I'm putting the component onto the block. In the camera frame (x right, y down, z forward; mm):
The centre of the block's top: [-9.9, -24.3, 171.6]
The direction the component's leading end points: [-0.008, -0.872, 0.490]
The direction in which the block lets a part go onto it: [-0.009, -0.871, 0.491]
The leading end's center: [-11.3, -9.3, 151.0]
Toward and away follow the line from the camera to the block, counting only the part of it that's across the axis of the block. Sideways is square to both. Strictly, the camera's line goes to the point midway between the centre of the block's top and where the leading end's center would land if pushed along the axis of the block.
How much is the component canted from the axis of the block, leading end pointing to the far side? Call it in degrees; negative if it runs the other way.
0

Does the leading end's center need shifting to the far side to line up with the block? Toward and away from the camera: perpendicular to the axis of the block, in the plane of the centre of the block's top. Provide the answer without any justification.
Yes

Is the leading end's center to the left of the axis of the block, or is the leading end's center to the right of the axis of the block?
Left
